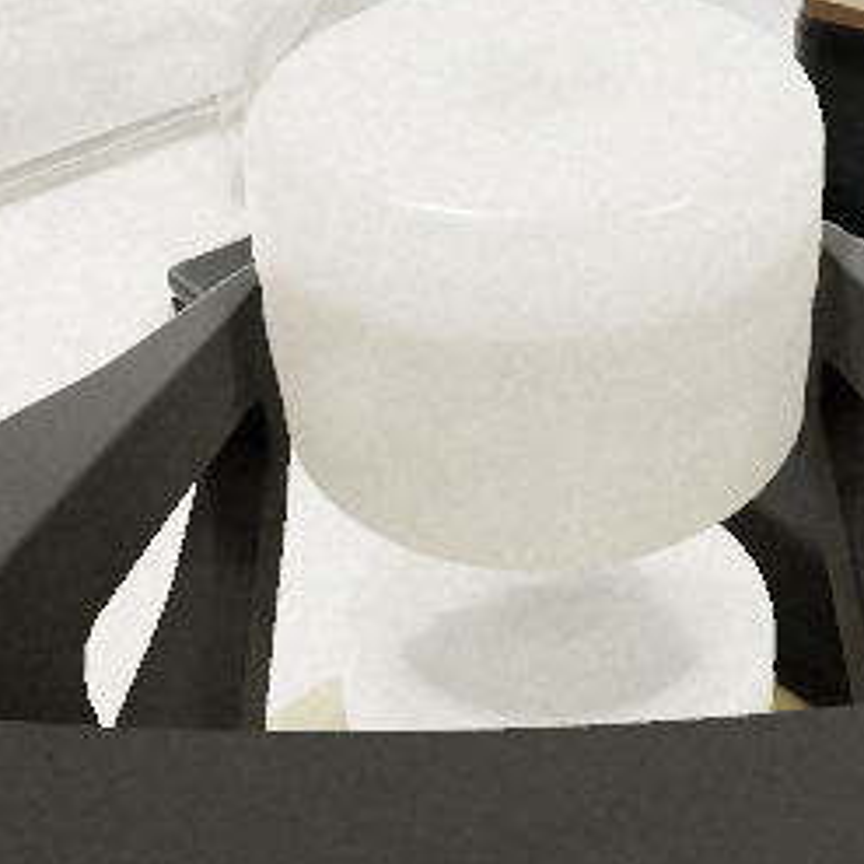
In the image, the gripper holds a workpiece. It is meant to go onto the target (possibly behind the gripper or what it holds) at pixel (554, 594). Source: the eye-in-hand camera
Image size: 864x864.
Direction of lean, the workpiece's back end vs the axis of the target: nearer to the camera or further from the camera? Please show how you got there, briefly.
Leading end at (544, 378)
30 mm back along its center line: (532, 122)
If it were straight, that would be at (533, 106)
The difference has a component of 13.8 px nearer to the camera
At about 4.04 px/mm, that's 13.8 / 4.04 = 3.4 mm
Its back end leans asin(3.4 / 30) = 7° that way, so its leading end points further from the camera
Answer: Nearer

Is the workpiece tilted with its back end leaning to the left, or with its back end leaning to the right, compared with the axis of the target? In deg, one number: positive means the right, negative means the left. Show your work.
Leading end at (544, 378)
30 mm back along its center line: (532, 122)
If it were straight, that would be at (533, 106)
The difference has a component of 2.1 px to the left
At about 10.9 px/mm, that's 2.1 / 10.9 = 0.2 mm
Its back end leans asin(0.2 / 30) = 0° that way
Answer: 0

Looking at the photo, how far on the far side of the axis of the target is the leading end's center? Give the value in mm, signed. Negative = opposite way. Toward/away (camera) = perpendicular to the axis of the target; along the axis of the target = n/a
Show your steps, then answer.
Leading end at (544, 378), target at (554, 594)
Gap along the axis ≈ 32.6 mm
Pushed straight on, it lands at (554, 609)
Its miss has a component of 14.6 px nearer to the camera
Scale that way ≈ 5.7 px/mm
Offset = 14.6 / 5.7 = 2.6 mm
Answer: -2.6
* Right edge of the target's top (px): (763, 582)
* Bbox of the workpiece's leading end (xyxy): [287, 235, 805, 570]
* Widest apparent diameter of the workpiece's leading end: 517 px
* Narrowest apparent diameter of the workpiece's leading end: 335 px
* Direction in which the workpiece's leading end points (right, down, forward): [0.02, 0.84, 0.54]
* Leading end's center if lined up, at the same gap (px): (544, 364)
